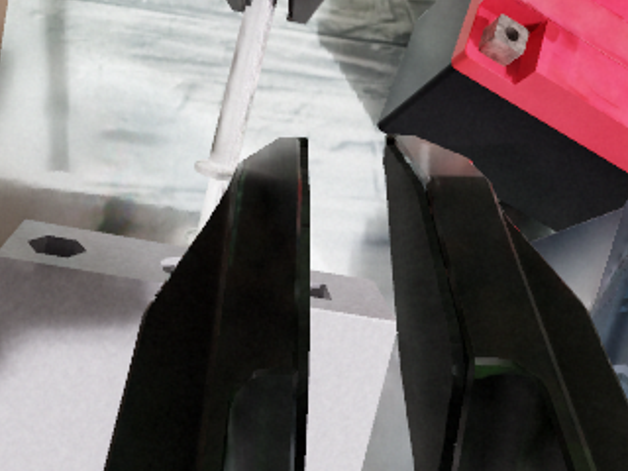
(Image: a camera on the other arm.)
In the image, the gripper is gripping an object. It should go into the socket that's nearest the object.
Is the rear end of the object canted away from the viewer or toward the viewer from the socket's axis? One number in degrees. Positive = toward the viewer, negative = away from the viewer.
+1
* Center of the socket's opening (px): (188, 268)
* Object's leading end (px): (203, 241)
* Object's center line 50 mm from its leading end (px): (252, 40)
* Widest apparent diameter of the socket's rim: 57 px
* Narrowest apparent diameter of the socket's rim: 21 px
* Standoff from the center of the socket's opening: 8.4 mm
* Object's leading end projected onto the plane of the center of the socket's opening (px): (195, 275)
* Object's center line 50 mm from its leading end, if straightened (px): (251, 40)
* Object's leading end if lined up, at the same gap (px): (196, 235)
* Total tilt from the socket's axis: 1 degree
